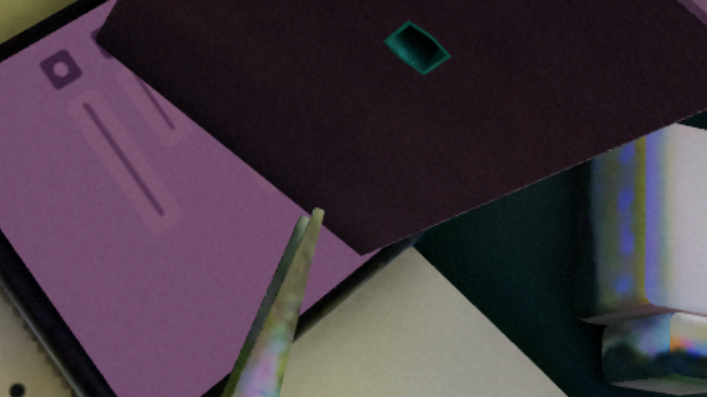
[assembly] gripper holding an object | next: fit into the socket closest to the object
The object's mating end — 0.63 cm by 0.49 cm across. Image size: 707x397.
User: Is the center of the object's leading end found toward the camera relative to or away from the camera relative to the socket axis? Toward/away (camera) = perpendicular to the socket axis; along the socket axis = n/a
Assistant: away

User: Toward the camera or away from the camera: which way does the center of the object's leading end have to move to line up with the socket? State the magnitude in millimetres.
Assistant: 8.3 mm toward

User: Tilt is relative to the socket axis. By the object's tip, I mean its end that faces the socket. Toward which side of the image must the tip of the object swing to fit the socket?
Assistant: Right

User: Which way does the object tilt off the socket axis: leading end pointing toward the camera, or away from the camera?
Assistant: toward

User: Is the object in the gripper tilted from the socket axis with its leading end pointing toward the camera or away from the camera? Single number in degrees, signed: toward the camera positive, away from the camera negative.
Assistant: 5

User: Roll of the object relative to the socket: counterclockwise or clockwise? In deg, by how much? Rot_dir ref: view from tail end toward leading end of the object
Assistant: 0°

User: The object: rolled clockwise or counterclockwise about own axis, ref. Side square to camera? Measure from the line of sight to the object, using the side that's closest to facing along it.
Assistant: clockwise

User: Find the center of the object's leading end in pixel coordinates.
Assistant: (312, 212)

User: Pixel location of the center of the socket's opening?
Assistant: (416, 48)

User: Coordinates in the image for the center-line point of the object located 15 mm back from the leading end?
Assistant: (276, 317)

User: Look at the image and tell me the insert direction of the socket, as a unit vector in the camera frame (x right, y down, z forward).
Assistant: [0.53, -0.73, 0.43]

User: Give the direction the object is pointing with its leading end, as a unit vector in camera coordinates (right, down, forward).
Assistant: [0.32, -0.88, 0.35]

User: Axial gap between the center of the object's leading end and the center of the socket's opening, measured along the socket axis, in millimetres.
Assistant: 25.3 mm

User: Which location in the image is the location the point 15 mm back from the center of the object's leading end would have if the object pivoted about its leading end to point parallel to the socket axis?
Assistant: (251, 301)

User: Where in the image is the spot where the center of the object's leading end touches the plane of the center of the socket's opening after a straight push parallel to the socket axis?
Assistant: (403, 78)

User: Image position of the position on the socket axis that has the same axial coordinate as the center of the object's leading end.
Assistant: (321, 187)
